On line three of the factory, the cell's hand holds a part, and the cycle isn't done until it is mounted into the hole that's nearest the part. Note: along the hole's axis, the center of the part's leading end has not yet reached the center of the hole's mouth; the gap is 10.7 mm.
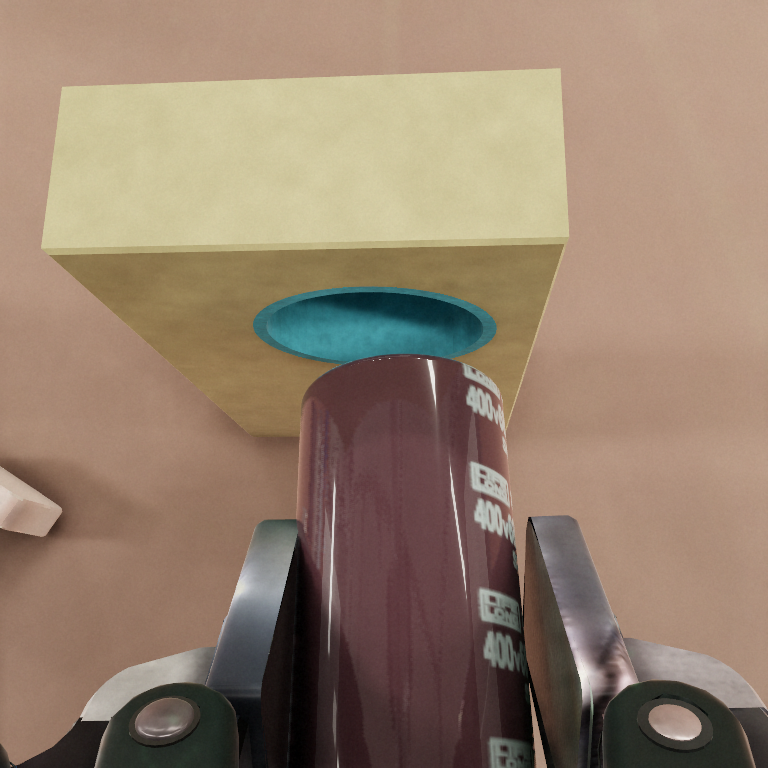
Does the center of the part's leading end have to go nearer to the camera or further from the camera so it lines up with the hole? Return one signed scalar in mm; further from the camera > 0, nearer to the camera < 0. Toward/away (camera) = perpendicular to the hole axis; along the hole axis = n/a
-1.6

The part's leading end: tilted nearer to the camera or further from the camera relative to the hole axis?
Further

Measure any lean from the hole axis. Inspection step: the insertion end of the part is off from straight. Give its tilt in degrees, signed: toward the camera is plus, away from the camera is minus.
-14°

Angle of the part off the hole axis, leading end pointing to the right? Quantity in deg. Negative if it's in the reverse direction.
-1

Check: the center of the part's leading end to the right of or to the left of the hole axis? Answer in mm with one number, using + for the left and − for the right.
-4.2
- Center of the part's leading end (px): (401, 402)
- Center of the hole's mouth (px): (374, 332)
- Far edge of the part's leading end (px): (400, 445)
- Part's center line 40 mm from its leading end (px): (408, 677)
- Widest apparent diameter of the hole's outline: 217 px
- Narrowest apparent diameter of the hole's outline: 70 px
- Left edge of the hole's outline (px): (267, 331)
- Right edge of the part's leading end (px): (501, 401)
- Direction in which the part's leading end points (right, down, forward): [-0.01, -0.87, 0.49]
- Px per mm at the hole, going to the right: 6.5
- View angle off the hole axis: 71 deg
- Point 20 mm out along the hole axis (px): (373, 460)
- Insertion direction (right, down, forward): [0.01, -0.96, 0.26]
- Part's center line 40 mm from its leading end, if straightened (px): (400, 681)
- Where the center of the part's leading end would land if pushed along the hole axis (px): (401, 335)
